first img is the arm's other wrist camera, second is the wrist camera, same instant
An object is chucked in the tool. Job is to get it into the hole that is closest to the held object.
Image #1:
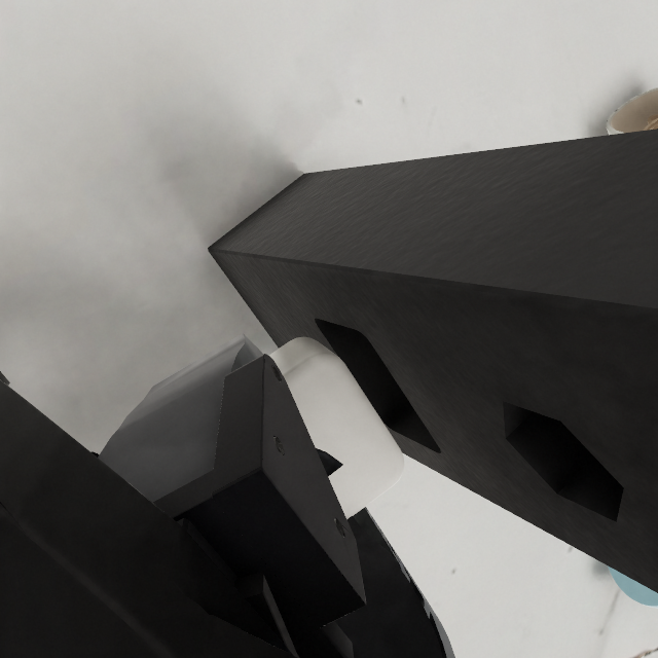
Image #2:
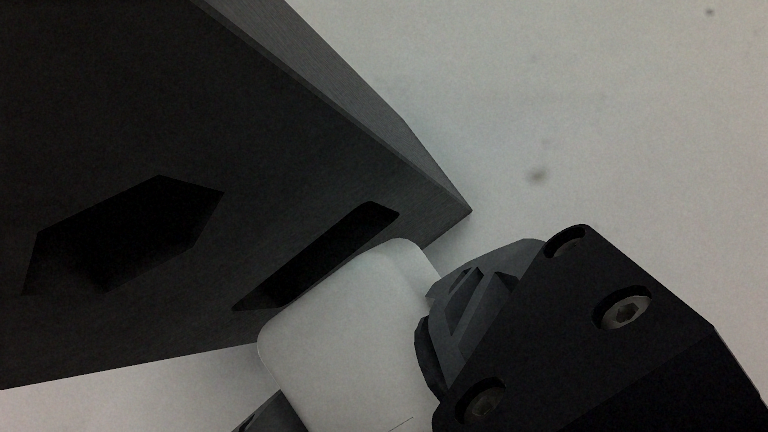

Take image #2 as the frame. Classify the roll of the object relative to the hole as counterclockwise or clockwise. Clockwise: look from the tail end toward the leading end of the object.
counterclockwise
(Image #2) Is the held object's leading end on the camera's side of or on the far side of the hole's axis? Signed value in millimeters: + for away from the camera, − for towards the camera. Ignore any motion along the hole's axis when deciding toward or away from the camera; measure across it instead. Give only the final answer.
0
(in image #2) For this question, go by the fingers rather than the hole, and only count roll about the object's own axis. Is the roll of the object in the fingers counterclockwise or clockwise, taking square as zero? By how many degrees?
counterclockwise, 7 degrees
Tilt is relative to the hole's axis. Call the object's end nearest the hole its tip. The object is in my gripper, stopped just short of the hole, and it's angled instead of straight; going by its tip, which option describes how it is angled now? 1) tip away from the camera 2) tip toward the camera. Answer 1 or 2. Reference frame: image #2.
2
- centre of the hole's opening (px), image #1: [376, 384]
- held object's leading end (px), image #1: [360, 396]
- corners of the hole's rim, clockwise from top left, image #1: [310, 316], [363, 332], [445, 456], [386, 427]
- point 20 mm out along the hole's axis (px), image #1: [318, 437]
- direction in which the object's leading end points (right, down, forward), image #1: [0.81, -0.57, 0.12]
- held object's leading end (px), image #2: [329, 279]
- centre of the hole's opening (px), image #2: [320, 259]
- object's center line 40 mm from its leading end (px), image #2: [429, 425]
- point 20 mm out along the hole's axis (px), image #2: [367, 331]
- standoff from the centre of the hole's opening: 5 mm
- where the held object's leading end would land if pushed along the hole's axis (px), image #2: [317, 261]
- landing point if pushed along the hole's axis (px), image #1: [375, 382]
